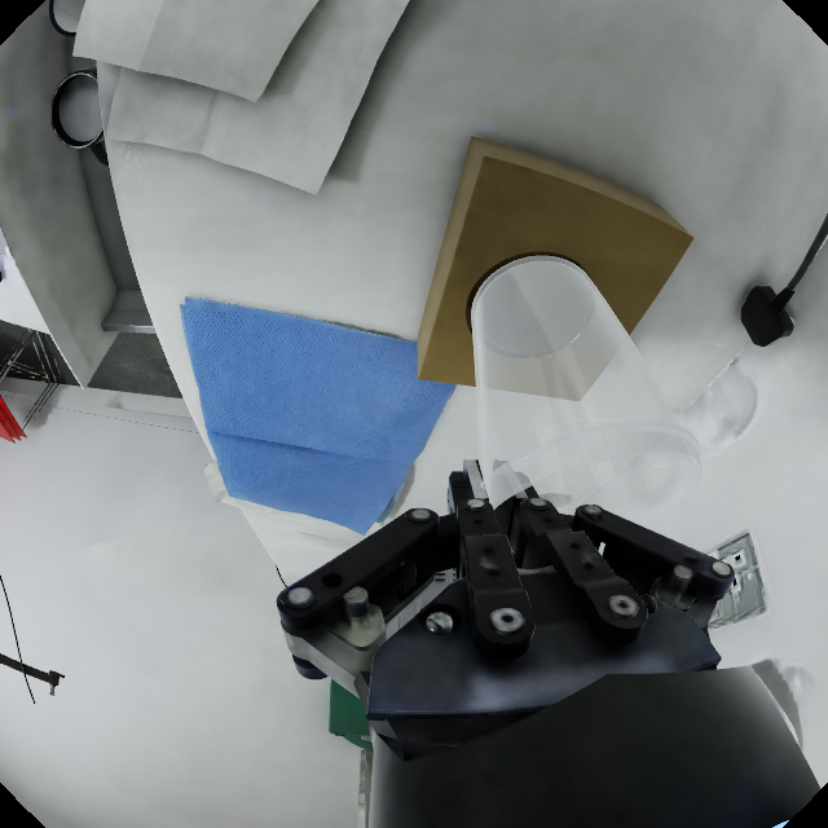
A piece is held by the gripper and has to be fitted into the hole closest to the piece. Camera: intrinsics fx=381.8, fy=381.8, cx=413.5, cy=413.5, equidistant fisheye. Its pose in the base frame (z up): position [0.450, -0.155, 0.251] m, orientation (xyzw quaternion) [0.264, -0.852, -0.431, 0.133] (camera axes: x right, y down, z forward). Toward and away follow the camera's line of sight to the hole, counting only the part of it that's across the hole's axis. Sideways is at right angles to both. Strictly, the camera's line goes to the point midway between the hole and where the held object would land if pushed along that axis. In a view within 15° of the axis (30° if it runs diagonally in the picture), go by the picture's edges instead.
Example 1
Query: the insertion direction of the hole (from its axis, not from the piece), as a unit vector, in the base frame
[0.00, 0.00, -1.00]
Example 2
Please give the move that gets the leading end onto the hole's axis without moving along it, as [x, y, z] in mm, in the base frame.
[-0.3, 1.4, 0.0]
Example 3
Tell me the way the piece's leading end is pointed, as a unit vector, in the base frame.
[0.00, 0.01, -1.00]
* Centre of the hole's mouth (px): [533, 310]
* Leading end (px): [534, 310]
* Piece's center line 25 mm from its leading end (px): [544, 337]
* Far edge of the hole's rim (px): [548, 354]
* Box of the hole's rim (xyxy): [465, 251, 596, 358]
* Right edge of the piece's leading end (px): [594, 290]
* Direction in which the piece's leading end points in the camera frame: [0.00, -0.80, 0.60]
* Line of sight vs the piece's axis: 41 degrees
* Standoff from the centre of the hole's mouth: 1.4 mm
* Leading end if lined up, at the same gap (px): [533, 312]
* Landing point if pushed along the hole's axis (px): [534, 308]
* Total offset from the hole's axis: 1.5 mm
